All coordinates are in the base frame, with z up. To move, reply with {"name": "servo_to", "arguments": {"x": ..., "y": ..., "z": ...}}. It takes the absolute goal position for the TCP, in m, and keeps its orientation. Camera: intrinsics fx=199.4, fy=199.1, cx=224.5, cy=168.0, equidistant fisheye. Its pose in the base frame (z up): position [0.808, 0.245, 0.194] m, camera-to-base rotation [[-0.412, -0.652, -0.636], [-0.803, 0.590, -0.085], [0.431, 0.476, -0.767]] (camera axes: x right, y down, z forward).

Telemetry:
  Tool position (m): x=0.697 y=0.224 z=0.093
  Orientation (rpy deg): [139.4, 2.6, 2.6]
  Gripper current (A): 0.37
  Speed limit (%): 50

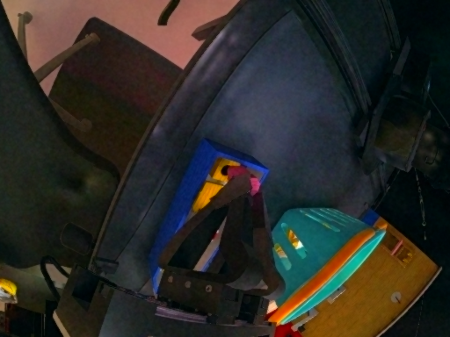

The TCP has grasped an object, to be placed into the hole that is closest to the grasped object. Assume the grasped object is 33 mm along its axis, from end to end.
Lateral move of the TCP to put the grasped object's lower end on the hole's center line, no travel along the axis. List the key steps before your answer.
Now at x=0.697 y=0.224 z=0.093
Move by x=-0.006 y=0.003 z=0.000
x: 0.697 - 0.006 = 0.691
y: 0.224 + 0.003 = 0.227
z: 0.093 + 0.000 = 0.093
Answer: {"name": "servo_to", "arguments": {"x": 0.691, "y": 0.227, "z": 0.093}}

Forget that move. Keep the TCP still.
{"name": "servo_to", "arguments": {"x": 0.697, "y": 0.224, "z": 0.093}}
